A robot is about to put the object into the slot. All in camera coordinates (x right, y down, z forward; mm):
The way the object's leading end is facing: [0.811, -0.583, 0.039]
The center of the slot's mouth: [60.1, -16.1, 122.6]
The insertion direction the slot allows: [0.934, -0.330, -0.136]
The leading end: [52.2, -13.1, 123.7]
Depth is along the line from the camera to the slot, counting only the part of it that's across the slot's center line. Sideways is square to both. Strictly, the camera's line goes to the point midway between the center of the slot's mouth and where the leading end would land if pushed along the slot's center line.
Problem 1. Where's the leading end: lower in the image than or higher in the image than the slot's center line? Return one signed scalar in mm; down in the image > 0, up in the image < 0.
0.2
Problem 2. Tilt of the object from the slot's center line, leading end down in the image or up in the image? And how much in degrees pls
up, 17°
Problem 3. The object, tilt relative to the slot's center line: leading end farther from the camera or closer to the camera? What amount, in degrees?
farther, 10°
